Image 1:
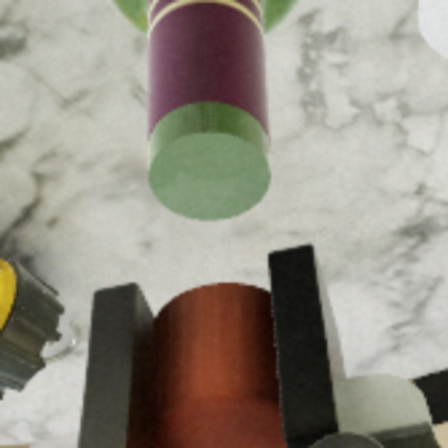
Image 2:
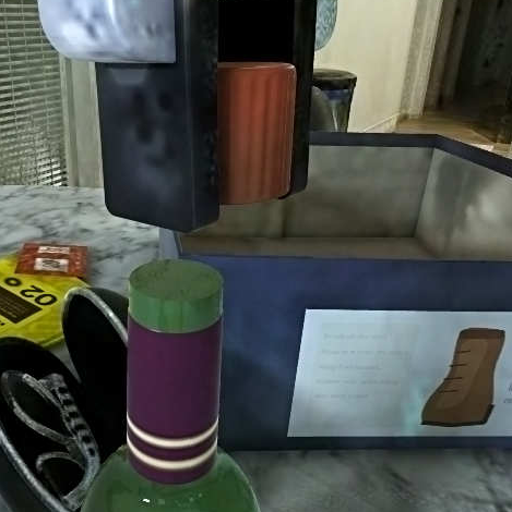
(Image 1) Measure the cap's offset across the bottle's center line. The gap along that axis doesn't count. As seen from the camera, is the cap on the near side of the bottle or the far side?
far

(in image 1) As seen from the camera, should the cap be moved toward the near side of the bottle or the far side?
near

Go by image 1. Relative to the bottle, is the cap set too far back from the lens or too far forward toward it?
Too far back from the lens, 12 mm.

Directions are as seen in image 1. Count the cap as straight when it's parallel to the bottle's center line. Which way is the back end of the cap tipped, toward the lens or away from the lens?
Toward the lens

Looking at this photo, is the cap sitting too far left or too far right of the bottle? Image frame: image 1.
It's sitting too far right.

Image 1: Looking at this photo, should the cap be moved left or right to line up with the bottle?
It should be moved left.
